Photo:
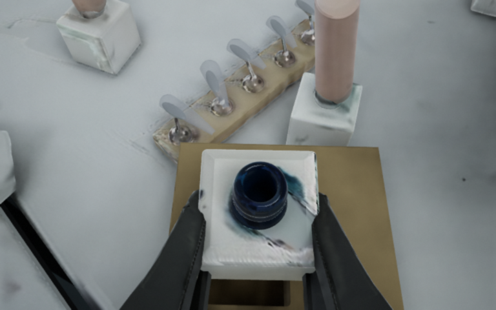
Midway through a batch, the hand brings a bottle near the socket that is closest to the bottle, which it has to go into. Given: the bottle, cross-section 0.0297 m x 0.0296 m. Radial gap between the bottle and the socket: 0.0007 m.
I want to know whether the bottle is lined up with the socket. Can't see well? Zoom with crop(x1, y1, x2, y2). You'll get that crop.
crop(100, 50, 360, 310)
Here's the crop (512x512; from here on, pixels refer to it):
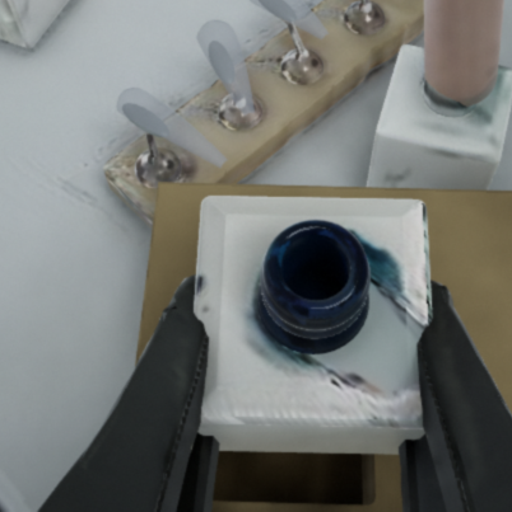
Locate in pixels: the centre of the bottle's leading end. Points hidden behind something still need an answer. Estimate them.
x=308, y=354
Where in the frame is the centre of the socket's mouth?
x=285, y=410
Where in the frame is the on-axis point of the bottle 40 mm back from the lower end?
x=315, y=268
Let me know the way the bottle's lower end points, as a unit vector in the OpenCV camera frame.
[0.00, 0.40, 0.91]
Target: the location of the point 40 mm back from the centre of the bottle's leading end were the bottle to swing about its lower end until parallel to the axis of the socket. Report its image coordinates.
x=318, y=232
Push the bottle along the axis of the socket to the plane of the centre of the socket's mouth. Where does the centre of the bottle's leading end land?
x=305, y=396
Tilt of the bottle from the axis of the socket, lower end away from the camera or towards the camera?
away
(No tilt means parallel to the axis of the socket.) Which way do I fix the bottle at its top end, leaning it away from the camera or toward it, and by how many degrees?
Away from the camera, 6.3°
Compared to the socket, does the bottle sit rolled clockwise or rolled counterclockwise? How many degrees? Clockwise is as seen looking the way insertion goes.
counterclockwise, 0.3°
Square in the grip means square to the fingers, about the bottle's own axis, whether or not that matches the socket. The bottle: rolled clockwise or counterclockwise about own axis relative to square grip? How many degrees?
counterclockwise, 0.5°
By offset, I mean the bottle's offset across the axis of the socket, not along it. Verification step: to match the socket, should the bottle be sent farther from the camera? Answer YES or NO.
NO
